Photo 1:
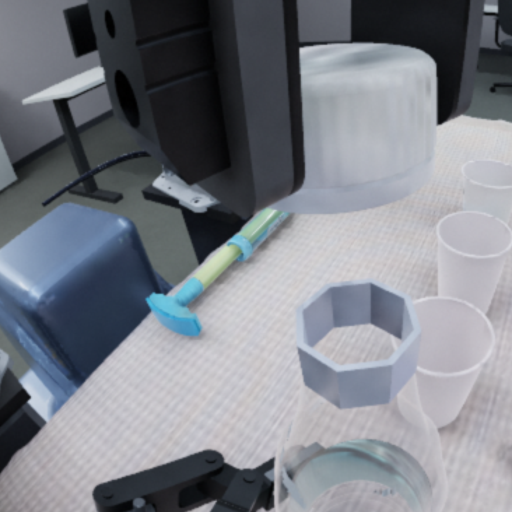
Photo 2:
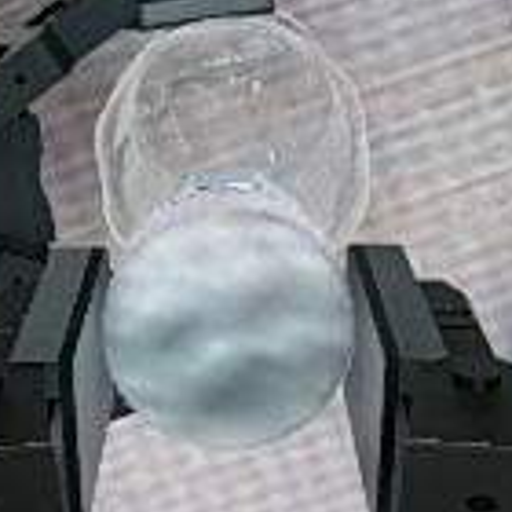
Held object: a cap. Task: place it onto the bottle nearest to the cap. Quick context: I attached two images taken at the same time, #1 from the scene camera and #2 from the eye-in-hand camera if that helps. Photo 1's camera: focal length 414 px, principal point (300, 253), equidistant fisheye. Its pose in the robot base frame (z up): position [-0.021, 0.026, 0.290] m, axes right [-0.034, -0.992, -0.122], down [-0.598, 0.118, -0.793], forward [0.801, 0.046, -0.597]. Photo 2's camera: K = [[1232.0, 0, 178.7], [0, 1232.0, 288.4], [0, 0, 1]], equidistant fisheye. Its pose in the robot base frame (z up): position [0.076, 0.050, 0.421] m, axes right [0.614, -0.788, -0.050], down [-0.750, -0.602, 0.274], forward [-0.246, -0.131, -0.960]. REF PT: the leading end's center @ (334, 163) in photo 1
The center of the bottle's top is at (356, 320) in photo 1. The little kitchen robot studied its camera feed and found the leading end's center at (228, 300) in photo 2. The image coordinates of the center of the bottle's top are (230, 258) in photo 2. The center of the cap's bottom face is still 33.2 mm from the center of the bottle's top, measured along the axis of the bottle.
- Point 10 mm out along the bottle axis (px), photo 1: (354, 282)
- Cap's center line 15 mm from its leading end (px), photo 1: (324, 70)
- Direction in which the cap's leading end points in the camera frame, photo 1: [0.12, 0.81, 0.58]
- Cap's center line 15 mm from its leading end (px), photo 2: (228, 332)
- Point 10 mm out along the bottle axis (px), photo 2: (230, 275)
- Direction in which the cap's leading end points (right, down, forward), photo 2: [0.04, -0.25, 0.97]
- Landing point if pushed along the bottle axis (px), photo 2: (230, 242)
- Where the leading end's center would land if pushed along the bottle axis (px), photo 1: (346, 313)

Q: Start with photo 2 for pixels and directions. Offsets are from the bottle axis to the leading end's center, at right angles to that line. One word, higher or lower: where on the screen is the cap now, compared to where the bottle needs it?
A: higher

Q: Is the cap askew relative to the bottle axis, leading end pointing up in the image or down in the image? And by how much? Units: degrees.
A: Down, 1.1°

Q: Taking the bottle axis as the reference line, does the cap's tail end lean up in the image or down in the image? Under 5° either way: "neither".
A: neither

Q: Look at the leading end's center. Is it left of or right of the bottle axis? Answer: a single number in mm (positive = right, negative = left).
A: 0
